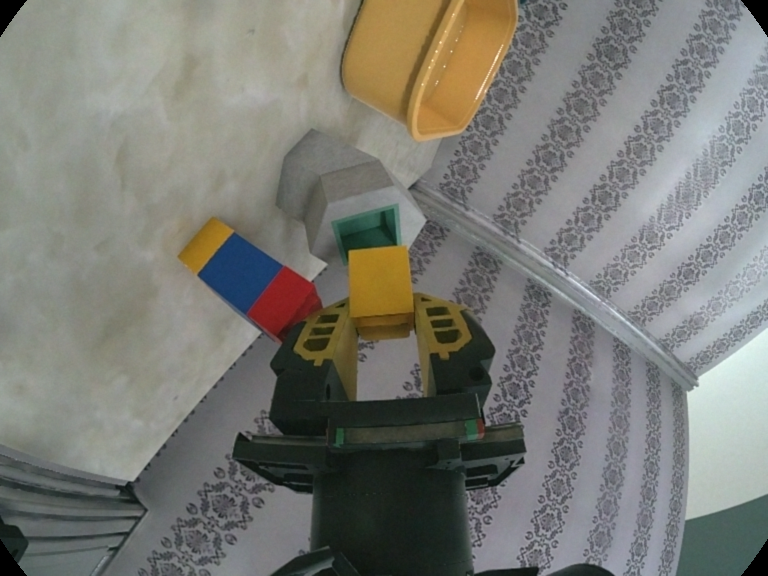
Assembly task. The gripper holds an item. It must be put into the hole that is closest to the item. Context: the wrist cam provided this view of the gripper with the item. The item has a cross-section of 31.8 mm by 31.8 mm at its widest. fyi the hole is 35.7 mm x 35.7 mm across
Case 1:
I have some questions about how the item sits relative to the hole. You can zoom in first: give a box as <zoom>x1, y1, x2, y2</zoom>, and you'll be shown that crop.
<zoom>280, 130, 520, 370</zoom>
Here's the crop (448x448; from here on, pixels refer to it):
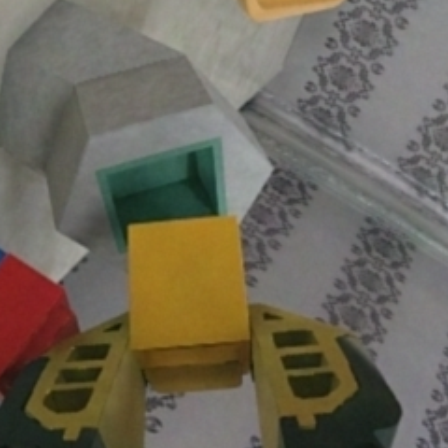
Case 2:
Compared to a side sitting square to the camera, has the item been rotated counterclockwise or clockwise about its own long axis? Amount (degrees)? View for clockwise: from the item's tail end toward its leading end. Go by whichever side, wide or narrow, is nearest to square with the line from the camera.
Counterclockwise, 3°
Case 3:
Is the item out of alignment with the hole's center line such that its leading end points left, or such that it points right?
Right
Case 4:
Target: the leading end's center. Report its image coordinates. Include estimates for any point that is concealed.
(187,246)
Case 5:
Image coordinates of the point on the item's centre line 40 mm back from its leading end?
(194,369)
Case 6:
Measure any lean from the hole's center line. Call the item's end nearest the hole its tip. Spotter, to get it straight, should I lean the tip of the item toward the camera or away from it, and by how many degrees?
Away from the camera, 9°
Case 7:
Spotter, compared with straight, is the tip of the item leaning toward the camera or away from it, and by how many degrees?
Toward the camera, 9°
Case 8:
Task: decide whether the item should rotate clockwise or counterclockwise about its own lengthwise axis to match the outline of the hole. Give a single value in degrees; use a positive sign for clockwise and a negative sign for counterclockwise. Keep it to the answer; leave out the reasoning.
+1
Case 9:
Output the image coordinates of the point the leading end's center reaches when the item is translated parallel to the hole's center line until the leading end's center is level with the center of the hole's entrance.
(166,194)
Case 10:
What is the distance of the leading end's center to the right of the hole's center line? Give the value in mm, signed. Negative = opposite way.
+1
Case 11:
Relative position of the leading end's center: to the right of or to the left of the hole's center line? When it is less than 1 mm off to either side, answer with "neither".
neither
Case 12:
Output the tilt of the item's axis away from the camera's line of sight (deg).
61°
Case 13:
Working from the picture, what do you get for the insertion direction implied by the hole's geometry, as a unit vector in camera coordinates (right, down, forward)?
[-0.29, -0.77, 0.57]
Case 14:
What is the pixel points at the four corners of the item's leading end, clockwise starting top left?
(127,224), (237,214), (238,265), (144,273)
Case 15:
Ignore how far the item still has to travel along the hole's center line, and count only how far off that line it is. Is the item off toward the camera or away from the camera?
toward the camera
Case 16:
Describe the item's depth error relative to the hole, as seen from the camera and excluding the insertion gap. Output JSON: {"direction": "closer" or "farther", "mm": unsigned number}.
{"direction": "closer", "mm": 2}
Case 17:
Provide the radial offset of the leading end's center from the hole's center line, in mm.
2 mm
